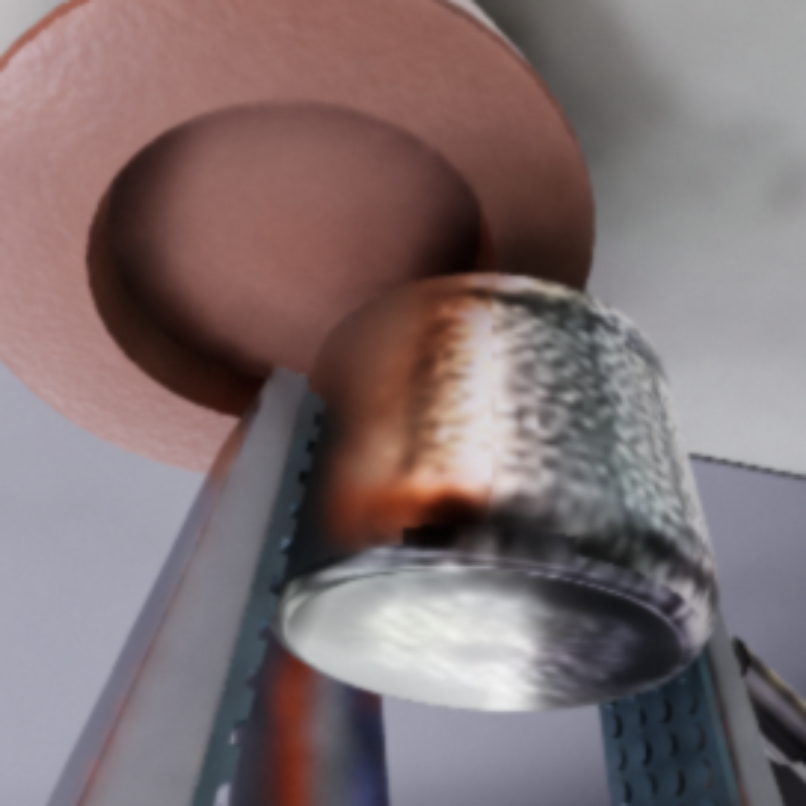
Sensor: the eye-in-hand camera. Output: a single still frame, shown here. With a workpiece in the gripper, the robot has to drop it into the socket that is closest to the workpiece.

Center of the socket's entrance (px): (304, 290)
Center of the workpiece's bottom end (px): (486, 402)
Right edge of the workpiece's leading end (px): (665, 406)
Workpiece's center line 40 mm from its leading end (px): (480, 645)
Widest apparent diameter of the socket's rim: 407 px
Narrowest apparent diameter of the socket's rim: 324 px
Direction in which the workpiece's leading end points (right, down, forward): [0.06, -0.66, 0.75]
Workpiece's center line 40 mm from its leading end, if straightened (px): (552, 628)
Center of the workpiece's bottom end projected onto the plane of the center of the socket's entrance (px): (476, 368)
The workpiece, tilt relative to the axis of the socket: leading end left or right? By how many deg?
Right, 14 degrees
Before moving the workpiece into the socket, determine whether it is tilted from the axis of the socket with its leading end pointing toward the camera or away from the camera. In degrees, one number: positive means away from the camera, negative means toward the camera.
-5
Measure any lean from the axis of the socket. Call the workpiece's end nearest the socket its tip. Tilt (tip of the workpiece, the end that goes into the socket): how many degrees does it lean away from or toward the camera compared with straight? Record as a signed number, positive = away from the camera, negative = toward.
-5°
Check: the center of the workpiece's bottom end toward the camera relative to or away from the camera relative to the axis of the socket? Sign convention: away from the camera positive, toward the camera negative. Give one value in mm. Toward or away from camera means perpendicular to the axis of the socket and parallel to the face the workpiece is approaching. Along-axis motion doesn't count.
24.8
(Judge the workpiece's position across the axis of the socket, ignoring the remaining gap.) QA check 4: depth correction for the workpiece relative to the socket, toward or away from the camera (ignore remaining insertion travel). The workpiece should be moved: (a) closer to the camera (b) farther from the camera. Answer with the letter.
a
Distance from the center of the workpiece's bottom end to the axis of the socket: 37.4 mm
